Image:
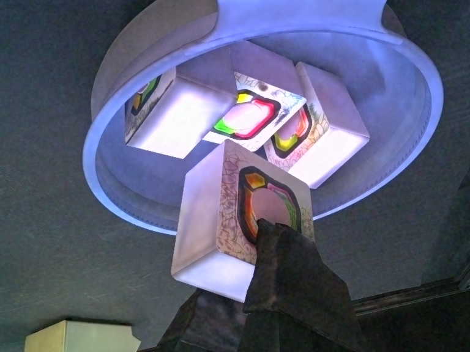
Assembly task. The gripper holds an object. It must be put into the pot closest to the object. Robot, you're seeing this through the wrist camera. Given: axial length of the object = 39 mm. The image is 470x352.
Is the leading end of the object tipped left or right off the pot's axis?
right

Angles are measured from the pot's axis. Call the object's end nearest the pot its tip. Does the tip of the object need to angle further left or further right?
Further left

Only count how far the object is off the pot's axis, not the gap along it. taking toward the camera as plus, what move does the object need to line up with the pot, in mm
-2.2 mm

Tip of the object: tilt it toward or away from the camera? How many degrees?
Toward, 9°

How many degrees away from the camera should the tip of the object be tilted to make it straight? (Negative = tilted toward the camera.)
-9°
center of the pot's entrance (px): (264, 166)
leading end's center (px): (248, 177)
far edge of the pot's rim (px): (276, 228)
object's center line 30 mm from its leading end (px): (246, 256)
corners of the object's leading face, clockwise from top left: (186, 170), (225, 136), (309, 184), (267, 210)
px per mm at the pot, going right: 2.8
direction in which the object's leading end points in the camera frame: [0.04, -0.78, 0.63]
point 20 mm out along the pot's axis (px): (276, 216)
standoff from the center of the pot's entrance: 4.4 mm
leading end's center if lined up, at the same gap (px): (267, 176)
